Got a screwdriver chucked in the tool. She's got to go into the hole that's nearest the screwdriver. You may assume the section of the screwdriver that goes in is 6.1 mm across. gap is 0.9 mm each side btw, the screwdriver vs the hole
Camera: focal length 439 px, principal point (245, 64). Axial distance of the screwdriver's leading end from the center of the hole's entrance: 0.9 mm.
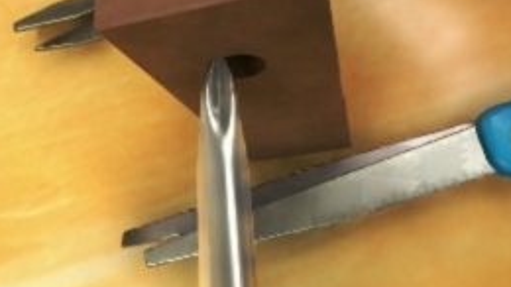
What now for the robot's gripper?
Tilt the screwdriver's back end 4 deg away from the viewer, pivoting on its leading end. Shift the screwdriver 2.9 mm to the right and 3.9 mm away from the viewer. Then slide it straight in.
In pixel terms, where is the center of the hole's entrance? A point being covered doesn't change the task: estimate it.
(239, 67)
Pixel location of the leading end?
(217, 63)
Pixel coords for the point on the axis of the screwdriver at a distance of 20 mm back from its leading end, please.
(224, 217)
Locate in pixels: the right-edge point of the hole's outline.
(266, 65)
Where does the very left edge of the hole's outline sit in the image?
(211, 69)
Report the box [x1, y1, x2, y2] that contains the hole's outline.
[211, 54, 266, 78]
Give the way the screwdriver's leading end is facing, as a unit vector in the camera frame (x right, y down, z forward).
[-0.07, -0.87, 0.49]
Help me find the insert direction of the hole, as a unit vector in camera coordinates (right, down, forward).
[-0.09, -0.90, 0.43]
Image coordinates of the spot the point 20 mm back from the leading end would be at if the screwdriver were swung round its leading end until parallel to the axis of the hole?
(228, 219)
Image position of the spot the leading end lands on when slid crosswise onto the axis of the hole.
(239, 73)
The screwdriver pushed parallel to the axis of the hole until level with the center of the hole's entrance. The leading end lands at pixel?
(217, 56)
